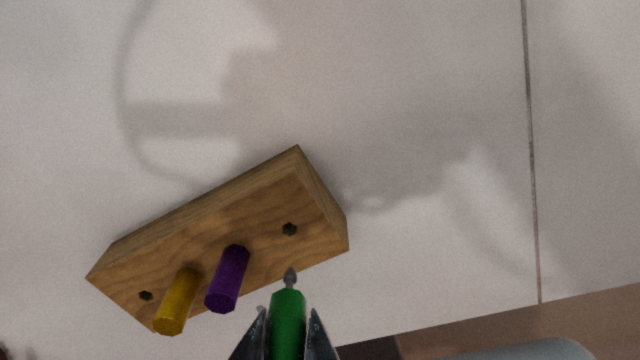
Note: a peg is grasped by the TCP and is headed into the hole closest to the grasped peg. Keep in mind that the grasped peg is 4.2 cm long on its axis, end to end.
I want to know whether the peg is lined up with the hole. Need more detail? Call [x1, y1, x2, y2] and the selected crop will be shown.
[210, 170, 360, 320]
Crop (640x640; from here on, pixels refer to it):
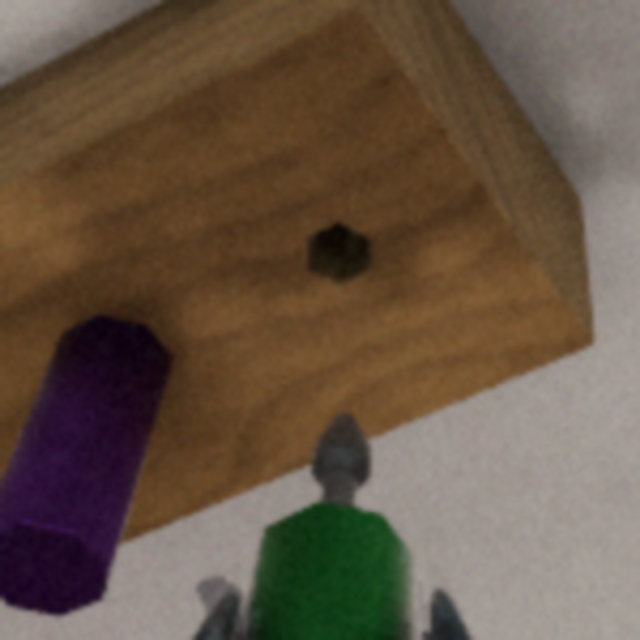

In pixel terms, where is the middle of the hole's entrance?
[338, 254]

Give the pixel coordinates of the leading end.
[345, 419]

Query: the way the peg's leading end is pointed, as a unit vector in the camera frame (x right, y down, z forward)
[-0.02, -0.42, 0.91]

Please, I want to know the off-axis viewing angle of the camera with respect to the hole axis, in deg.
39

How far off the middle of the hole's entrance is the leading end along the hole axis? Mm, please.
20.8 mm

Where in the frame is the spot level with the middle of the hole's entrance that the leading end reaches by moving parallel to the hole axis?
[362, 259]

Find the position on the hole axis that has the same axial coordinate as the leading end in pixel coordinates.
[317, 413]

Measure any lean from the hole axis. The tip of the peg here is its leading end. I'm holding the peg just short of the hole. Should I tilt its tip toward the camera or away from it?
Toward the camera.

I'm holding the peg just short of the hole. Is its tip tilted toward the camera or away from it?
Away from the camera.

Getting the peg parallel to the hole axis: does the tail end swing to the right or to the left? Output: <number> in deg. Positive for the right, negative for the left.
-1

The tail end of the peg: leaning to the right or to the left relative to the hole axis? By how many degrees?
1 deg right
